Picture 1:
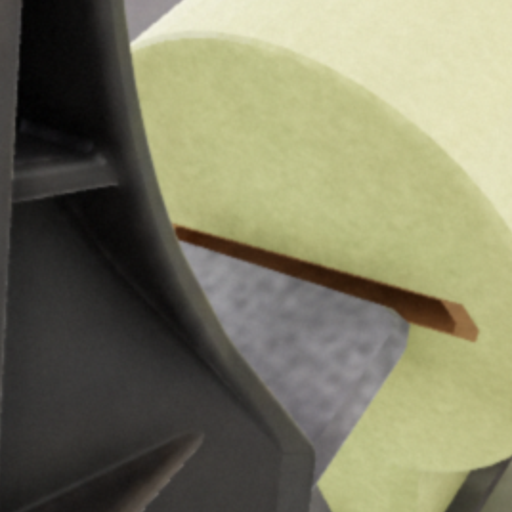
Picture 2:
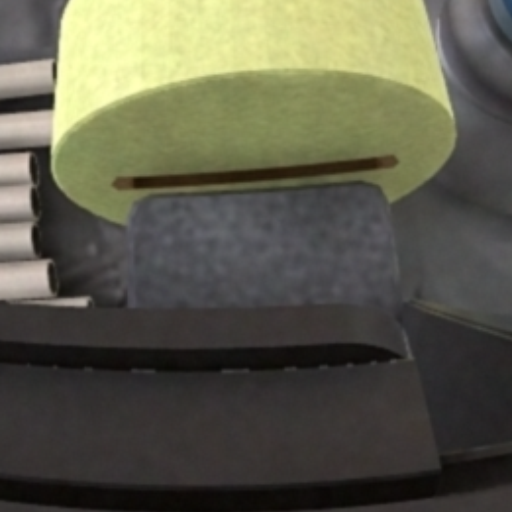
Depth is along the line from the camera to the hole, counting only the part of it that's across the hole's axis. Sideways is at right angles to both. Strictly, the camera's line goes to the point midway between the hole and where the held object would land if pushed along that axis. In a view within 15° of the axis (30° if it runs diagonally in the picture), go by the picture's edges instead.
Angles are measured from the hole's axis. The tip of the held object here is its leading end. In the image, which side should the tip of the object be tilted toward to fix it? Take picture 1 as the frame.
Right

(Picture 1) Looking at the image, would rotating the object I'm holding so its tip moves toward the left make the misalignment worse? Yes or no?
Yes

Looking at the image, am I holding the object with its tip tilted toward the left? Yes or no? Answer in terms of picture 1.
Yes

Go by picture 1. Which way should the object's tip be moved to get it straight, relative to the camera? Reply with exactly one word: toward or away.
away

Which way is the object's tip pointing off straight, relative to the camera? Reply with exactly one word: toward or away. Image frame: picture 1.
toward

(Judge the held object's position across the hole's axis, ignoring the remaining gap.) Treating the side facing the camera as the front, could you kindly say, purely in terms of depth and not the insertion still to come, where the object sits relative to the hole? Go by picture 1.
In front of it

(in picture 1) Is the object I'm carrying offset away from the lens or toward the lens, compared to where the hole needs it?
It's offset toward the lens.

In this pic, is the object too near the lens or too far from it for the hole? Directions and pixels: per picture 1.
Too near

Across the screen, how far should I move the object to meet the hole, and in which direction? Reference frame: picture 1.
4.2 mm to the right
